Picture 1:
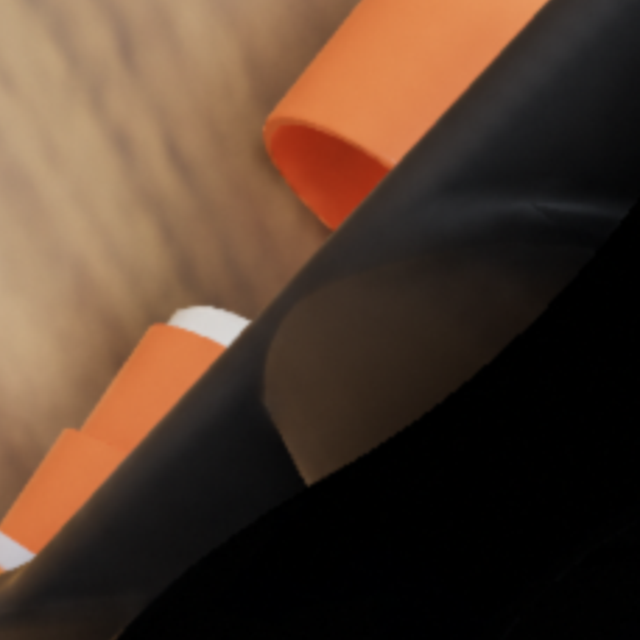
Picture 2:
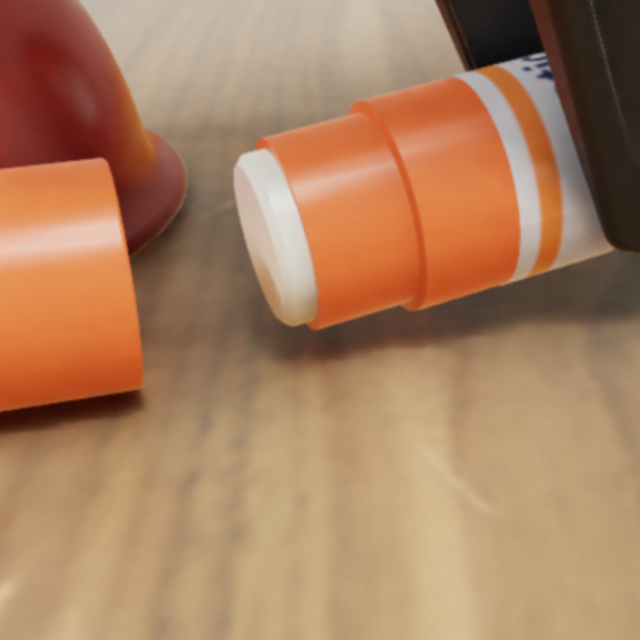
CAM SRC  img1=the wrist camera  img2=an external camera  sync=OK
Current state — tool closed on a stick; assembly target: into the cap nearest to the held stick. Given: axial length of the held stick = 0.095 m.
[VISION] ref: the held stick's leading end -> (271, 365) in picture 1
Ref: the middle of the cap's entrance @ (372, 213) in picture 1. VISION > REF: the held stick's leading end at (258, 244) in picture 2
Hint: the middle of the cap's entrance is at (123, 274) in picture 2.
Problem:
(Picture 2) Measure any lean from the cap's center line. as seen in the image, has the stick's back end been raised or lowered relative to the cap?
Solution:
it's been raised.

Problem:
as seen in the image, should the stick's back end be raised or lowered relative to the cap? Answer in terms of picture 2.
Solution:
it should be lowered.

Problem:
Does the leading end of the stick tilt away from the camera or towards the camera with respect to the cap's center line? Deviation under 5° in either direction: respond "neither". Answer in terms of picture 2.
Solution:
neither

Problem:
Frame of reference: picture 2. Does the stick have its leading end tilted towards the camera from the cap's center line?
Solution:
no

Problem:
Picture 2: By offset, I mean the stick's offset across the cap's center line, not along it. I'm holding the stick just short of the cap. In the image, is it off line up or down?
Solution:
up

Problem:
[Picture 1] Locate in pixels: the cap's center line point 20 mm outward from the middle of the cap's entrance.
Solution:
(228, 386)

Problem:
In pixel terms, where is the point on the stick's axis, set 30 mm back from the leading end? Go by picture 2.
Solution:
(490, 178)

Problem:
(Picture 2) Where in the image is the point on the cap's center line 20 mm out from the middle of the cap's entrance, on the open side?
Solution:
(294, 251)

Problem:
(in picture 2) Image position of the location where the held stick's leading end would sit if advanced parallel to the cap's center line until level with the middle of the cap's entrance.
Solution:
(120, 262)

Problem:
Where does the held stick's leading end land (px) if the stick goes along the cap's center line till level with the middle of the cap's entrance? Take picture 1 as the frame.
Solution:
(388, 225)
